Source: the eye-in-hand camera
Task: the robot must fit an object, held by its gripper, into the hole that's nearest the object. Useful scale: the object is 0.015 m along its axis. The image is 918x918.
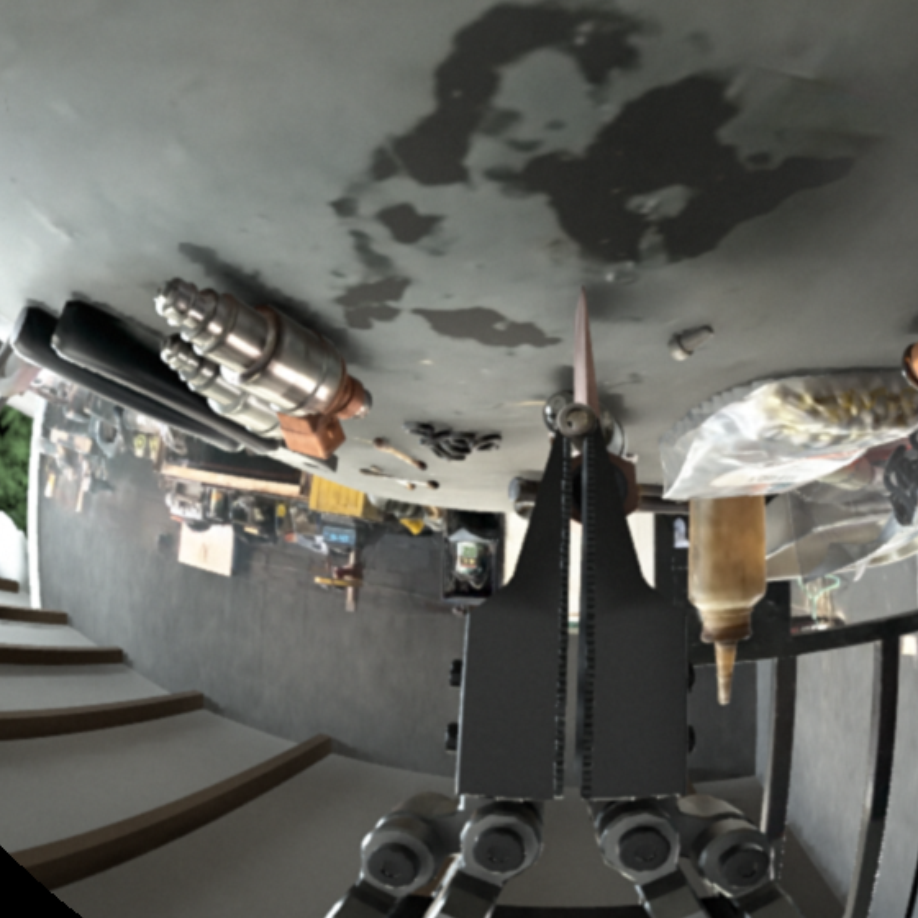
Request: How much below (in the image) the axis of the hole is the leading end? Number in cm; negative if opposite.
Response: -0.79
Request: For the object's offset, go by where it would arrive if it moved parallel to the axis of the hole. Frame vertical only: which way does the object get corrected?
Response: Toward the bottom
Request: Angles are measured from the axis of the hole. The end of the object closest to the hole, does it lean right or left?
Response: It leans right.
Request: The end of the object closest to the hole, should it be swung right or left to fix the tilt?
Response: It should be swung left.
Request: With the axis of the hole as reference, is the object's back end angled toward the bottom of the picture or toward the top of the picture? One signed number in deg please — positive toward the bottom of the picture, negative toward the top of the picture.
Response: -4
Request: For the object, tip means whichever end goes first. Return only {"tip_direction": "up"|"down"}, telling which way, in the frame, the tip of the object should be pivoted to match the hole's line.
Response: {"tip_direction": "up"}
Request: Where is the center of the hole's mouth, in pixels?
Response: (597, 488)
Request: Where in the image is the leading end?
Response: (583, 445)
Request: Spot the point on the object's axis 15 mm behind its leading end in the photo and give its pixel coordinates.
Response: (576, 418)
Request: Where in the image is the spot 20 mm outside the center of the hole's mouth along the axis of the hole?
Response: (619, 469)
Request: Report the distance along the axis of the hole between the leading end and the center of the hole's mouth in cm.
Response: Can't tell exactly from nearly end-on: about 0.00 to 0.70 cm. A look from the side would help.
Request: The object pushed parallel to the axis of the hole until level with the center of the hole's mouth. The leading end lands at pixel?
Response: (582, 446)
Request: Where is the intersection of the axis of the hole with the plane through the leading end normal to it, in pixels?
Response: (598, 487)
